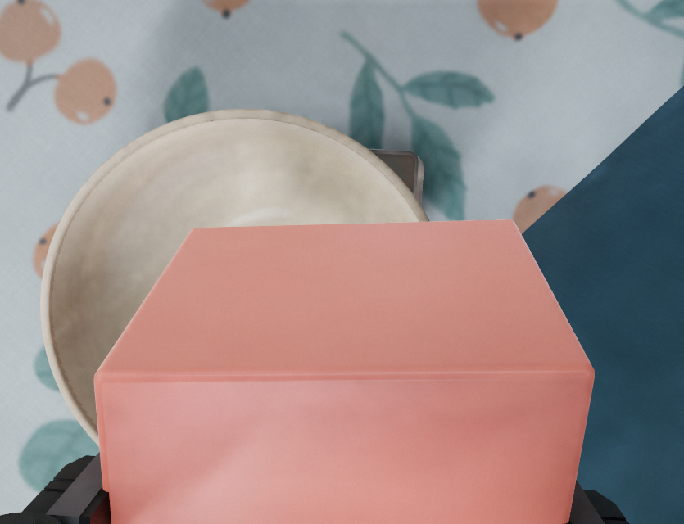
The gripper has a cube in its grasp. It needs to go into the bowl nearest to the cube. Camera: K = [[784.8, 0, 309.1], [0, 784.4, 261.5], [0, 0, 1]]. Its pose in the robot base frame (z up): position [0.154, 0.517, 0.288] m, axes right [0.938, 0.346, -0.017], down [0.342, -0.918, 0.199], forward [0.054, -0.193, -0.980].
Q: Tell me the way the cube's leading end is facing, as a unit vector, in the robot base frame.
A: [0.00, 0.18, -0.98]
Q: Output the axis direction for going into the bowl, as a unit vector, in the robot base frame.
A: [0.00, 0.00, -1.00]
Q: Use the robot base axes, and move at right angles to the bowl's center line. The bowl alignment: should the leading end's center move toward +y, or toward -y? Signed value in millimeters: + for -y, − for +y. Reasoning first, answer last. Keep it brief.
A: Move to the right ≈ -26.4 mm, along [0.98, 0.22, 0.00]
Move further from the camera ≈ 2.2 mm, along [0.22, -0.98, 0.00]
y: -26.4 × 0.22 + 2.2 × -0.98 = -8.0 mm
Answer: 8.0
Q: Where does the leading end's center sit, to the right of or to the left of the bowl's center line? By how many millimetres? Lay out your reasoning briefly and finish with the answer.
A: Leading end at [343, 369], bowl at [246, 320]
Gap along the axis ≈ 37.6 mm
Pushed straight in, it lands at [339, 325]
Its miss has a component of 93.2 px to the right
Scale that way ≈ 3.52 px/mm
Offset = 93.2 / 3.52 = 26.5 mm
Answer: right, 26.5 mm
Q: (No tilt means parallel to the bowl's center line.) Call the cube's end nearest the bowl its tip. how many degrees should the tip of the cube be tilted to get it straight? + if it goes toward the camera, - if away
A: -10°
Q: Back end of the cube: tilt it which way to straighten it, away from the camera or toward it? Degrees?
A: Toward the camera, 10°
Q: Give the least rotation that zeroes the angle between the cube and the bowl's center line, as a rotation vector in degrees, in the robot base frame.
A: [-10, 0, 0]
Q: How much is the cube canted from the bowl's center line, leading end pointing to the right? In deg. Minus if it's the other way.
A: 2
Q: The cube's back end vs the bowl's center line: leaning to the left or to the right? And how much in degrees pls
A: left, 2°
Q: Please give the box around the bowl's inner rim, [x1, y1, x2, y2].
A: [50, 119, 443, 502]
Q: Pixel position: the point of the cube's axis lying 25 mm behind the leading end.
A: [338, 428]
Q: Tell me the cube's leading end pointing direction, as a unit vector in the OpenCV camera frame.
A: [0.07, -0.36, 0.93]
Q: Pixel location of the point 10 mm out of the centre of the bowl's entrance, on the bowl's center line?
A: [242, 330]
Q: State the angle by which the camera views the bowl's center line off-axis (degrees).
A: 17°
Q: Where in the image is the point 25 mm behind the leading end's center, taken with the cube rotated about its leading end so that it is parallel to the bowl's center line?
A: [346, 410]
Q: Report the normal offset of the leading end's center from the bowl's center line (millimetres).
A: 26.5 mm
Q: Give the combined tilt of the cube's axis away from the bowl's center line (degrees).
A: 10°
